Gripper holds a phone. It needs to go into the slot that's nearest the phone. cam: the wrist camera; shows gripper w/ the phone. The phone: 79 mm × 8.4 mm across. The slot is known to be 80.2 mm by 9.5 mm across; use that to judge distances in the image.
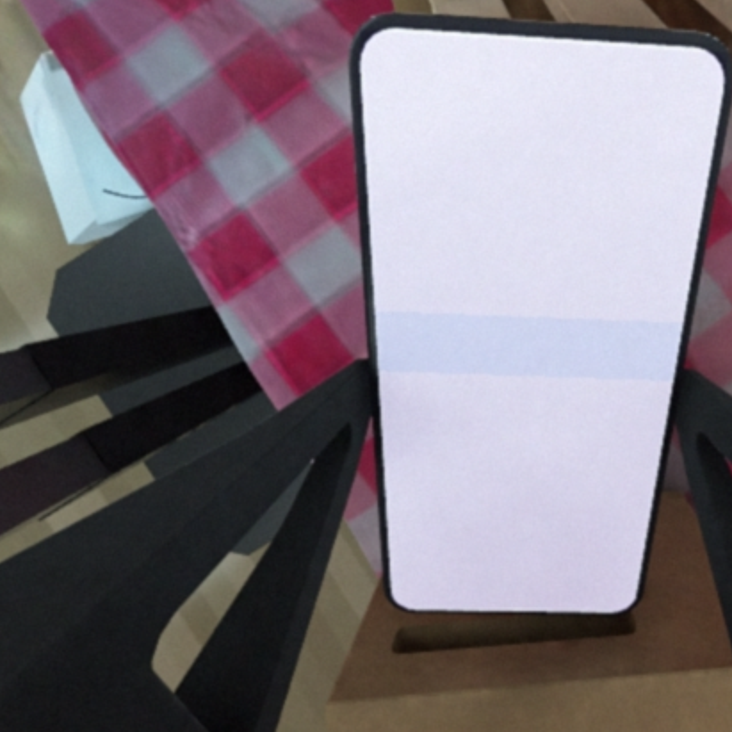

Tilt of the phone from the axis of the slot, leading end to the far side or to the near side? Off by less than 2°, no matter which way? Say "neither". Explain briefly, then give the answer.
If it were straight, the phone would be seen about 49° from end-on
It's seen about 33° from end-on
Its rear end leans 49 - 33 = 16° to the near side, so its leading end points to the far side
Final answer: far side
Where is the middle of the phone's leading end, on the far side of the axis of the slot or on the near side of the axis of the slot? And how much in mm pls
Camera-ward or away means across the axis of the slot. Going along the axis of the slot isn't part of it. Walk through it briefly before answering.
Leading end at [513, 603], slot at [514, 630]
Gap along the axis ≈ 15.5 mm
Pushed straight in, it lands at [517, 651]
Its miss has a component of 21.6 px to the near side
Scale that way ≈ 2.98 px/mm
Offset = 21.6 / 2.98 = 7.2 mm
Final answer: near side, 7.2 mm
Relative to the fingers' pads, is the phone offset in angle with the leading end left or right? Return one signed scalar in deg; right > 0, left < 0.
0
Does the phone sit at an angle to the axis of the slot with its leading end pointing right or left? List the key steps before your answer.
Leading end at [513, 603]
50 mm back along its center line: [521, 475]
If it were straight, that would be at [503, 445]
The difference has a component of 15.0 px right
At about 3.4 px/mm, that's 15.0 / 3.4 = 4.4 mm
Its rear end leans asin(4.4 / 50) = 5° that way, so its leading end points left
Final answer: left
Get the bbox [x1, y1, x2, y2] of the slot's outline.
[393, 608, 636, 652]
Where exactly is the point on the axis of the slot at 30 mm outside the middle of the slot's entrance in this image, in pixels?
[508, 541]
